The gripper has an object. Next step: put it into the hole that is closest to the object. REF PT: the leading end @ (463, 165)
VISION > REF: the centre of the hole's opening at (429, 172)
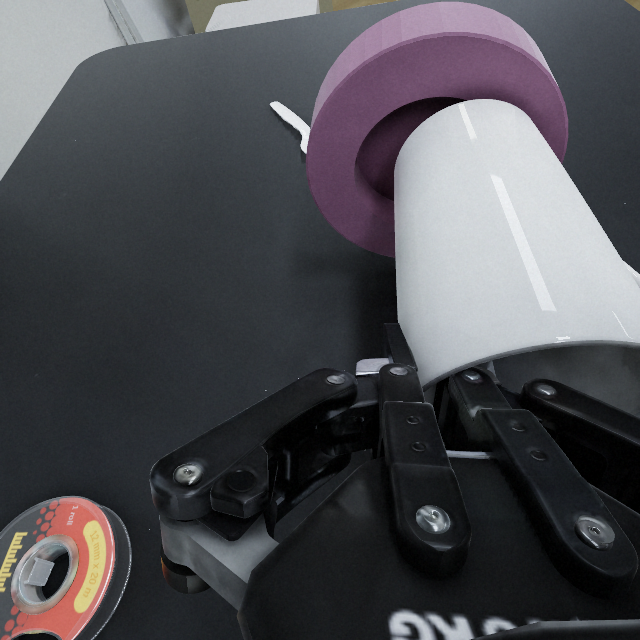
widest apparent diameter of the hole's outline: 159 px
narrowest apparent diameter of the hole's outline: 128 px
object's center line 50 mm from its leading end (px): (484, 237)
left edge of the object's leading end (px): (395, 184)
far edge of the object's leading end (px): (468, 214)
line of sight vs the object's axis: 39.5 deg
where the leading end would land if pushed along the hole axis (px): (462, 161)
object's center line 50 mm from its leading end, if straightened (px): (476, 233)
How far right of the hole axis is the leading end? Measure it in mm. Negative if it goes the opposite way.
+16.7
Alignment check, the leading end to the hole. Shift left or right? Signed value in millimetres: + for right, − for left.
-16.7
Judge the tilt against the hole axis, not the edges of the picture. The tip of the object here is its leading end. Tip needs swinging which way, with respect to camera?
Away from the camera.
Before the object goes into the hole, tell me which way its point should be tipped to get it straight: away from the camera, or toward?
Away
